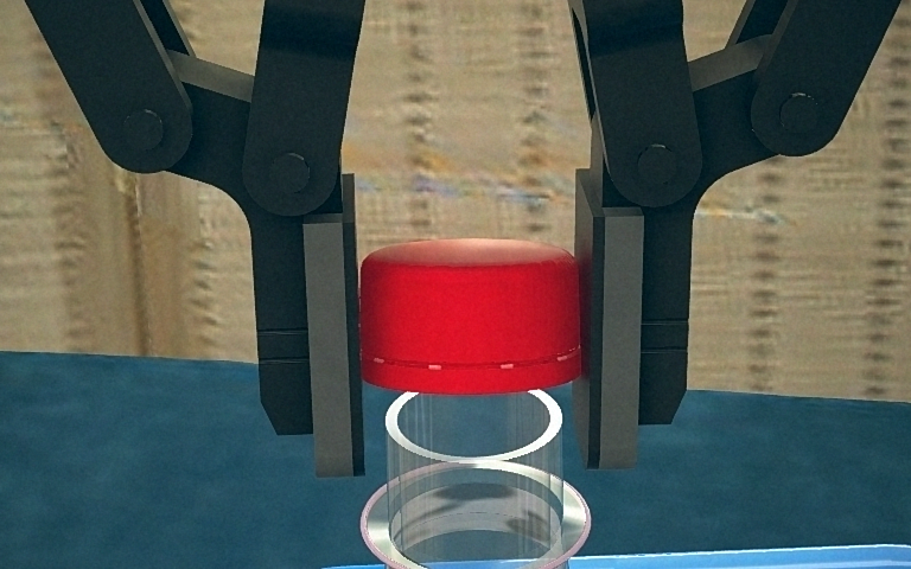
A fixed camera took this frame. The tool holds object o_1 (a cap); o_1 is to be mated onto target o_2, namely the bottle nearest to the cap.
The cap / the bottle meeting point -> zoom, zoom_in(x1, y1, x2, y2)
zoom_in(240, 149, 660, 569)
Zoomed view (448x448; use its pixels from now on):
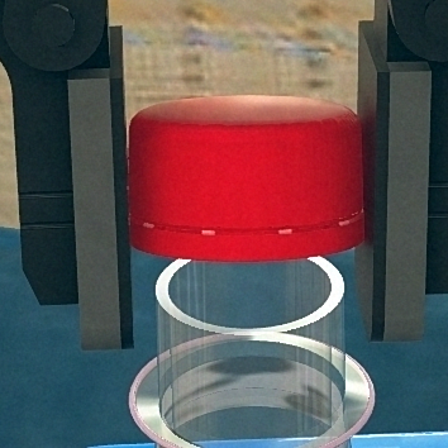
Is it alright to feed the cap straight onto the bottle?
No. Tilt the cap's top 18° to the near side, pivoting on its leading end. Shift the cap 1 mm to the far side. Then guide it straight on.
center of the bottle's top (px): (249,286)
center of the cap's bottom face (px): (246,239)
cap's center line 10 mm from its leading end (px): (245,163)
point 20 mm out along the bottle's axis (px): (247,150)
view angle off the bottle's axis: 61°
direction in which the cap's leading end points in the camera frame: [0.01, 0.99, 0.14]
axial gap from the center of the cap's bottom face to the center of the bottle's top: 8 mm
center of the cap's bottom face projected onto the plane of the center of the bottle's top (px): (247,291)
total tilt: 18°
